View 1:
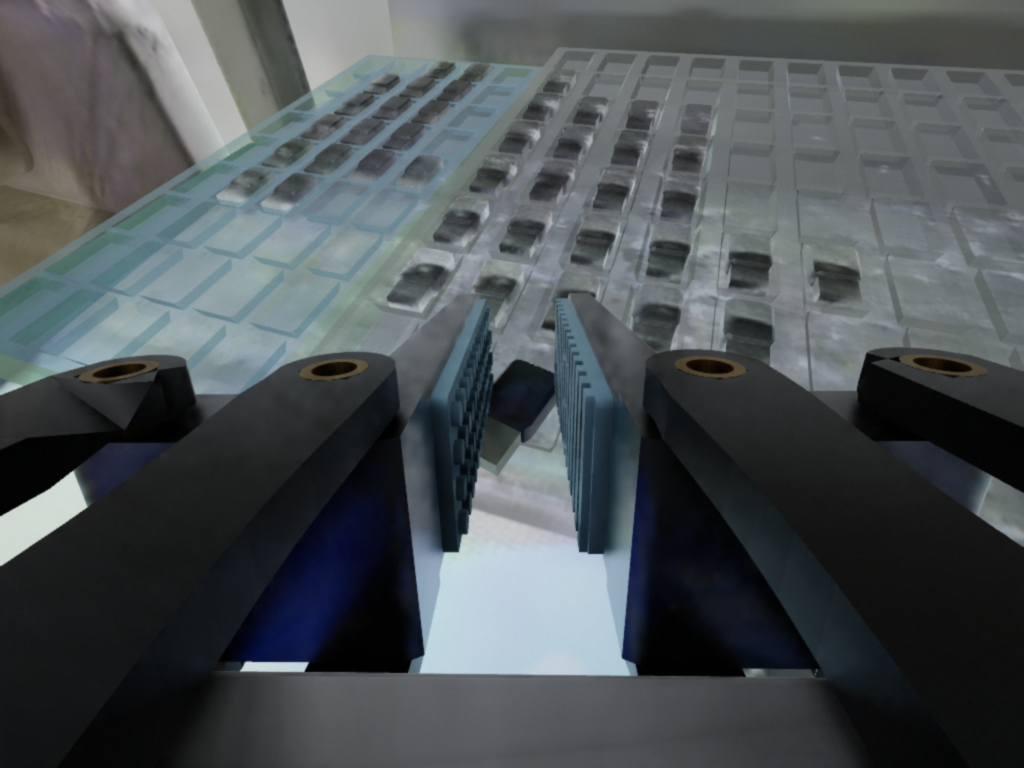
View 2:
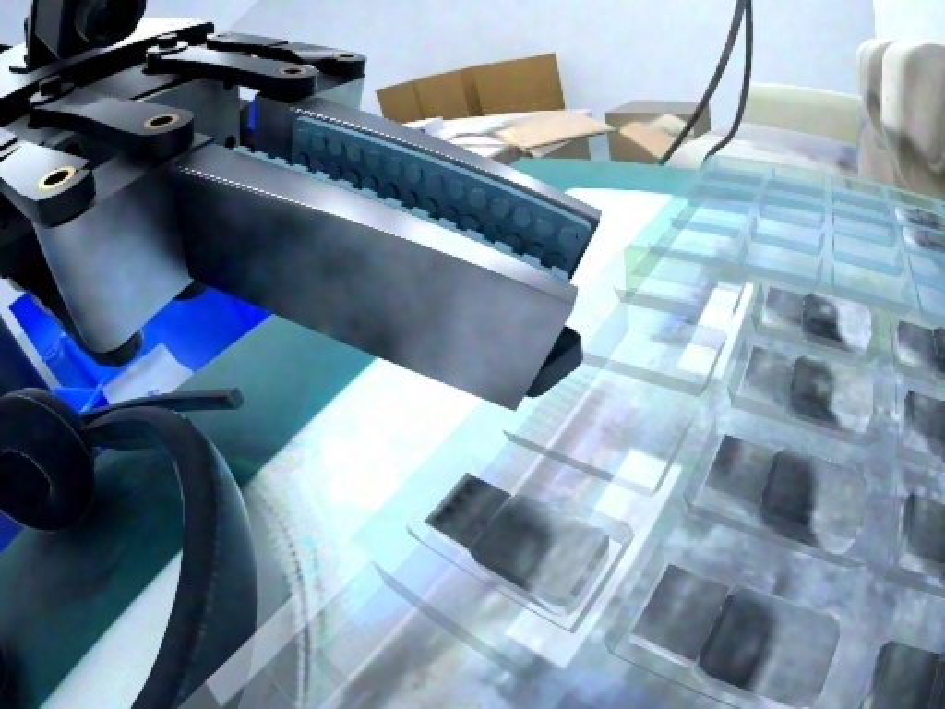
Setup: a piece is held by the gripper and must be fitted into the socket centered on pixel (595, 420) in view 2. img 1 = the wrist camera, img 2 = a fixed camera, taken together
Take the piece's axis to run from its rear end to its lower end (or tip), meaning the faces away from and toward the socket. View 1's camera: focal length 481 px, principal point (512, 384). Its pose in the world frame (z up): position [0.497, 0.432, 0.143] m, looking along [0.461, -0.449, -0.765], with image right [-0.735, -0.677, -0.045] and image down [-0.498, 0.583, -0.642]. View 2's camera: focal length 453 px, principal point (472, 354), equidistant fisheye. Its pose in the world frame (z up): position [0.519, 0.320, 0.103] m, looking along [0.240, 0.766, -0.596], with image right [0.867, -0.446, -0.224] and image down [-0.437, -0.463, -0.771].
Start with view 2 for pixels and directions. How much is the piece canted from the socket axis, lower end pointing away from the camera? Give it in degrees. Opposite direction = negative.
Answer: +1

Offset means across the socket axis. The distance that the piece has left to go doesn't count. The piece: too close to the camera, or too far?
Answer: Too far

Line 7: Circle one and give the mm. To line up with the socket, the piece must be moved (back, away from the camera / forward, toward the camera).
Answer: Forward, toward the camera, 12.3 mm

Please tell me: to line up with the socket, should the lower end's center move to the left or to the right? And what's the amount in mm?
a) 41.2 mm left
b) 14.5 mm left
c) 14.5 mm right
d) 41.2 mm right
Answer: c

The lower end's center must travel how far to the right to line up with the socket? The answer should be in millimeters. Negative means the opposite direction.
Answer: +14.5

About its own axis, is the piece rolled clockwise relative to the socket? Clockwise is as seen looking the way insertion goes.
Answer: Yes

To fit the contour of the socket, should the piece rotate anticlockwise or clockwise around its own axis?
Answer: Anticlockwise

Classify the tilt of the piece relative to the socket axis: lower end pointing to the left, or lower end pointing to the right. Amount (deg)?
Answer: Left, 1°
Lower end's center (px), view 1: (509, 422)
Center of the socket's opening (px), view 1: (536, 390)
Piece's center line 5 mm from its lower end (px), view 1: (508, 409)
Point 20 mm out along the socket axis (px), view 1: (536, 340)
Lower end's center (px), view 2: (509, 352)
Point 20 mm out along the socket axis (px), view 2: (589, 336)
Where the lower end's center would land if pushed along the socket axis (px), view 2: (517, 388)
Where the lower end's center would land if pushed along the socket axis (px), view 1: (511, 444)
